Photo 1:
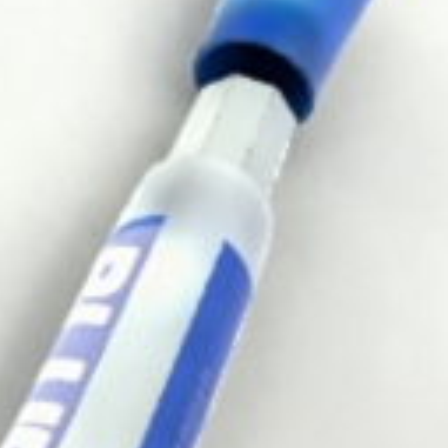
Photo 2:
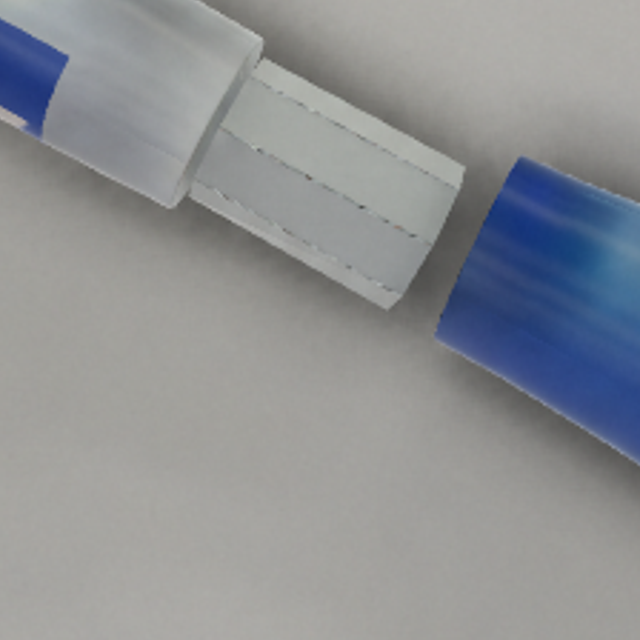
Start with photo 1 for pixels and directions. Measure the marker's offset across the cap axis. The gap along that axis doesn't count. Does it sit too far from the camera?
Yes.
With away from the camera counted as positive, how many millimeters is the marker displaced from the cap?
2 mm
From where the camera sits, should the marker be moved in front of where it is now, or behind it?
in front
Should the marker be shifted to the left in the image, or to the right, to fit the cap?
It should be shifted to the left.
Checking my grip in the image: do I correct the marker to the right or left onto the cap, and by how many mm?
Left, 1 mm
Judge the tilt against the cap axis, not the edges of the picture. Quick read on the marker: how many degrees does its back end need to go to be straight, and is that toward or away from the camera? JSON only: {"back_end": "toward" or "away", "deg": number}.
{"back_end": "away", "deg": 11}
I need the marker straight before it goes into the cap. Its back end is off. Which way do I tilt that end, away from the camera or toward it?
Away from the camera.
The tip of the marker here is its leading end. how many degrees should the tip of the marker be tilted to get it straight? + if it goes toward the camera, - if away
+11°
